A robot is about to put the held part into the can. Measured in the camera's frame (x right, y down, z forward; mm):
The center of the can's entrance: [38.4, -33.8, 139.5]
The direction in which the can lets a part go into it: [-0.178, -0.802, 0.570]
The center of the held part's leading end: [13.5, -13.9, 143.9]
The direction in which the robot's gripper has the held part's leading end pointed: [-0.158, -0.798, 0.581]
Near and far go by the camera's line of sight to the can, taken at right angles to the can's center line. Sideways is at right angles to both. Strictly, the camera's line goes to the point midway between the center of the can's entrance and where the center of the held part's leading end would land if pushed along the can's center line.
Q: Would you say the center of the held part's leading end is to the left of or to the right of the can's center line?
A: left
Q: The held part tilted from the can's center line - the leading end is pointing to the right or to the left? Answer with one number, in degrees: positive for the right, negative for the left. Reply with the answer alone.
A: +1
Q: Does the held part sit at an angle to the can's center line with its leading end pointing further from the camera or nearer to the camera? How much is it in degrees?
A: 1° further
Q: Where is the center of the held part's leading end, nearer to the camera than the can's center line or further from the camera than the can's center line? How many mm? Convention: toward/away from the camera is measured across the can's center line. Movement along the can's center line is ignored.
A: 3 mm further
